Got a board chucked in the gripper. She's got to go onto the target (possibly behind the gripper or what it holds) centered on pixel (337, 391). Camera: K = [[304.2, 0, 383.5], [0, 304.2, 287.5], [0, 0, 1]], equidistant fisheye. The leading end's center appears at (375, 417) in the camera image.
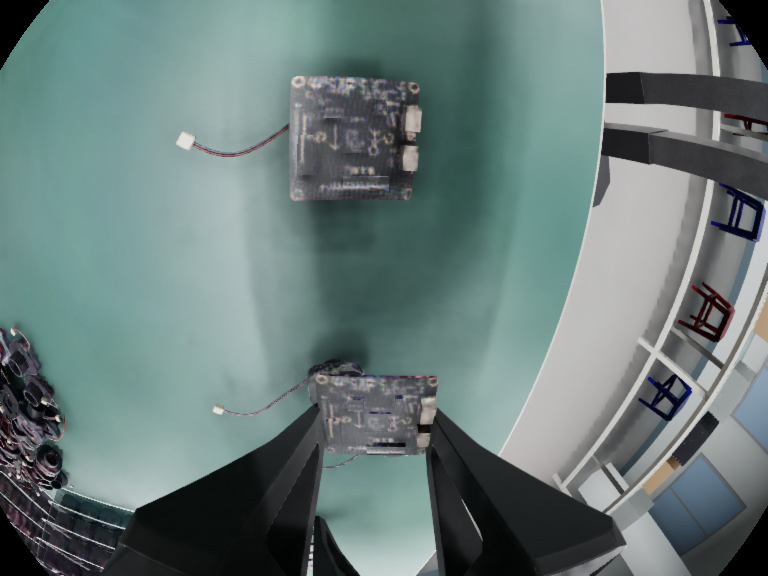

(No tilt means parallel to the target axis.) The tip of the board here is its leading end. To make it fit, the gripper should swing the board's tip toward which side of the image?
Left

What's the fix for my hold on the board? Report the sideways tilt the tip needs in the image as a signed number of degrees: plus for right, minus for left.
-11.2°

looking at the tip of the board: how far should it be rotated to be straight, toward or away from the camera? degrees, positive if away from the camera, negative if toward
-6.8°

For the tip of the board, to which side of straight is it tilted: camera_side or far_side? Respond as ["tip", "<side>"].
["tip", "far_side"]

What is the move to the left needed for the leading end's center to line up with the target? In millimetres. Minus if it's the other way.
13

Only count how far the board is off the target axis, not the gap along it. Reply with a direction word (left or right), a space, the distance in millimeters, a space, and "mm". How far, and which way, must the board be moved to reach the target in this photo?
left 13 mm

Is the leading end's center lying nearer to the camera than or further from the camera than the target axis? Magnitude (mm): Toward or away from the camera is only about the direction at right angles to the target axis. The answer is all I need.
nearer, 12 mm
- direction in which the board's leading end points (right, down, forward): [-0.01, -0.35, 0.94]
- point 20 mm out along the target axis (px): (342, 426)
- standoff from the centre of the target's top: 28 mm
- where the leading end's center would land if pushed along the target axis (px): (362, 365)
